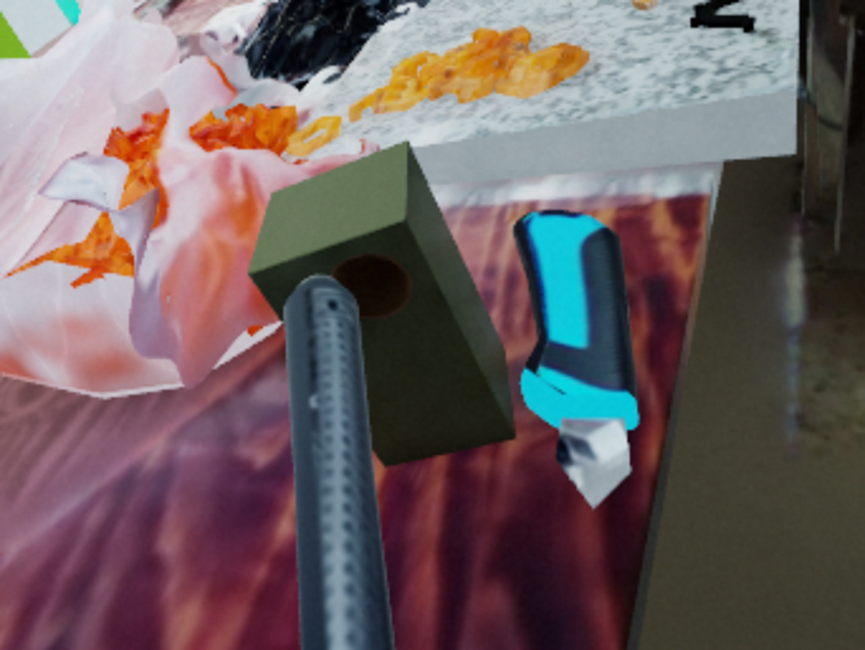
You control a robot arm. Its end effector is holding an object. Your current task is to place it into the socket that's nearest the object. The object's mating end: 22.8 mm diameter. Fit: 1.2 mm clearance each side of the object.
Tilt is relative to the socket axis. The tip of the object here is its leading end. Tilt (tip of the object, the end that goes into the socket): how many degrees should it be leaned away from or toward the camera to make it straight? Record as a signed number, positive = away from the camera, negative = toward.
-4°

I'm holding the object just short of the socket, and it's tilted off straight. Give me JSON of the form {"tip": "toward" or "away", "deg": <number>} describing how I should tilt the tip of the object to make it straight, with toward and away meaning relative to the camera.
{"tip": "toward", "deg": 4}

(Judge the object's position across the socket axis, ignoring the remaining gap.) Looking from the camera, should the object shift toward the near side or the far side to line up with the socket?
Near side

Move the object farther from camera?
No

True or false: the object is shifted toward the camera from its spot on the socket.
False

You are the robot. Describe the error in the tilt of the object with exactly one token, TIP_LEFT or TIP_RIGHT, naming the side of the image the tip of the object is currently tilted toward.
TIP_LEFT

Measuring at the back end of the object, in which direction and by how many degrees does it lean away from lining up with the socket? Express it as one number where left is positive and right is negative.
-7°

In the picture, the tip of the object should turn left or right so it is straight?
right

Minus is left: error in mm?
-16 mm
